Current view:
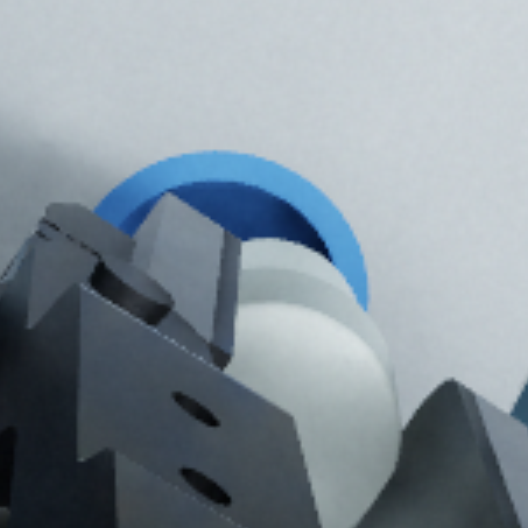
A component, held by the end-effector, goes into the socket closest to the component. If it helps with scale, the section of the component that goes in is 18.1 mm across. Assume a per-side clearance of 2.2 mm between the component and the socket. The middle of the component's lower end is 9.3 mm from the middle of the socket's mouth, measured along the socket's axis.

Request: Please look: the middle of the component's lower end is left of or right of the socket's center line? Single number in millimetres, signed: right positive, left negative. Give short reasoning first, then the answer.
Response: Leading end at (267, 327), socket at (216, 297)
Gap along the axis ≈ 9.3 mm
Pushed straight in, it lands at (267, 292)
Its miss has a component of 50.3 px right
Scale that way ≈ 10.81 px/mm
Offset = 50.3 / 10.81 = 4.7 mm
Answer: 4.7
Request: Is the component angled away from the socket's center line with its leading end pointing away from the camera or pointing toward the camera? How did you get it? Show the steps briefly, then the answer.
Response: If it were straight, the component would be seen about 20° from end-on
It's seen about 16° from end-on
Its rear end leans 20 - 16 = 4° toward the camera, so its leading end points away from the camera
Answer: Away
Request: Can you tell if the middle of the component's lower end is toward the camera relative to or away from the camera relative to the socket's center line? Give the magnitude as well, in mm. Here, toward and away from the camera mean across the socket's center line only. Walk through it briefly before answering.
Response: Leading end at (267, 327), socket at (216, 297)
Gap along the axis ≈ 9.3 mm
Pushed straight in, it lands at (267, 292)
Its miss has a component of 6.9 px toward the camera
Scale that way ≈ 10.23 px/mm
Offset = 6.9 / 10.23 = 0.7 mm
Answer: 0.7 mm toward
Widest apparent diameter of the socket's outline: 244 px
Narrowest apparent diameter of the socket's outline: 229 px
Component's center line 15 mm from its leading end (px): (266, 376)
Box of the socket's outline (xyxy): [94, 180, 339, 411]
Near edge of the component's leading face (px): (271, 236)
